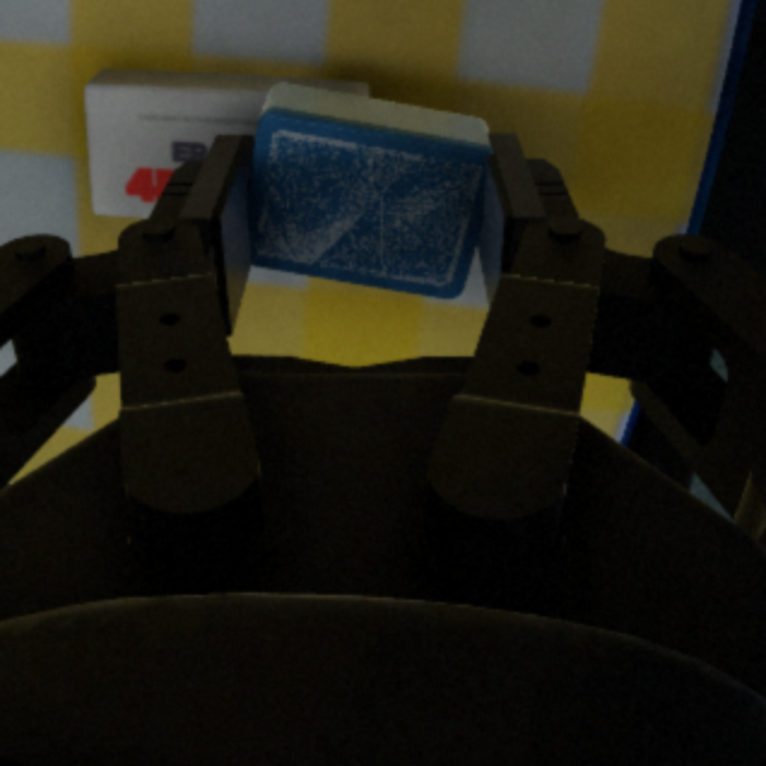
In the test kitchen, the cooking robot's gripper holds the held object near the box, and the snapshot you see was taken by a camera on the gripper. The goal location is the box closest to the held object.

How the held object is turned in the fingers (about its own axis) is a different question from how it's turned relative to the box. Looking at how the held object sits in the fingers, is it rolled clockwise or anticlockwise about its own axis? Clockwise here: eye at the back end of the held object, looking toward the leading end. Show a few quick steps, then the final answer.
Across its leading end, its midline runs from (262, 149) to (470, 186)
Square in the fingers, that would run from (261, 168) to (472, 168)
So it's rolled about 11° clockwise
Answer: Clockwise
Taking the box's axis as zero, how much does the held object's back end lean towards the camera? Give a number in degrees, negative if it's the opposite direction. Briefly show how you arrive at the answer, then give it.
If it were straight, the held object would be seen about 24° from end-on
It's seen about 24° from end-on
Its back end leans 24 - 24 = 0°
Answer: 0
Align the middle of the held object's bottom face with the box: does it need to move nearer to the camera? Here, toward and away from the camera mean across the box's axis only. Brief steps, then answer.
Leading end at (367, 168), box at (222, 160)
Gap along the axis ≈ 6.1 mm
Pushed straight on, it lands at (367, 156)
Its miss has a component of 37.8 px nearer to the camera
Scale that way ≈ 4.46 px/mm
Offset = 37.8 / 4.46 = 8.5 mm
Answer: No
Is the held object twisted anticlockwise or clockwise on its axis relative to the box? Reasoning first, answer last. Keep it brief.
Across its leading end, its midline runs from (262, 149) to (470, 186)
Matched to the box, that would run from (261, 162) to (472, 174)
So it's rolled about 7° clockwise
Answer: Clockwise
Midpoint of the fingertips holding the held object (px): (366, 191)
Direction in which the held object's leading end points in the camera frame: [0.07, -0.41, 0.91]
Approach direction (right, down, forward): [0.08, -0.40, 0.91]
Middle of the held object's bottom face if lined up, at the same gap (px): (217, 172)
